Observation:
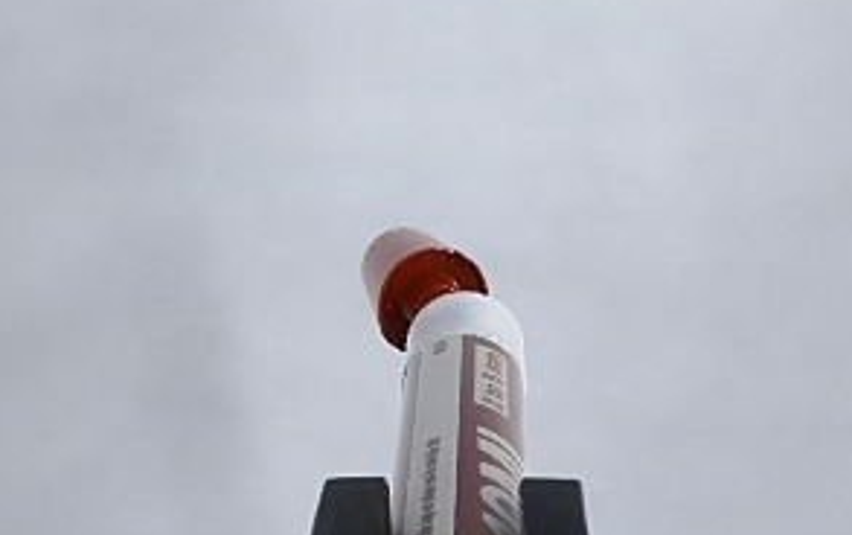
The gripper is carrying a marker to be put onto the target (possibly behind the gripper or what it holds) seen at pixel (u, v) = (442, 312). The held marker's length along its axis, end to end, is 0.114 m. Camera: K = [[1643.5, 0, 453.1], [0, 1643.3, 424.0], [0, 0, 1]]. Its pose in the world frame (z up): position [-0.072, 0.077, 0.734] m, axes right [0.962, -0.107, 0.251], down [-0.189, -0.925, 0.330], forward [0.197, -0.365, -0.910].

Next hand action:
Tilt the marker's rear end 15.6° right and 4.4° up in the image, pivoting on its leading end. Shift the marker 1.2 mm left and 2.8 mm up in the image. Then push it straight on.
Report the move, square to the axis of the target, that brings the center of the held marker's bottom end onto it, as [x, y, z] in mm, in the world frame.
[-0.9, 3.0, 0.0]
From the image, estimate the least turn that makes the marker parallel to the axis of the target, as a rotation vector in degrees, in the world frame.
[-3, 16, 0]
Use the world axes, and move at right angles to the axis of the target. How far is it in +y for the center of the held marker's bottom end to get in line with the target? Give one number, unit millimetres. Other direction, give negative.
+3.0
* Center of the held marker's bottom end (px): [465, 345]
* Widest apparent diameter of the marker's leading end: 116 px
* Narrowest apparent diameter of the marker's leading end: 108 px
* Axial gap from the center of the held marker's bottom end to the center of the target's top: 9.1 mm
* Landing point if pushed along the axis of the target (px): [450, 329]
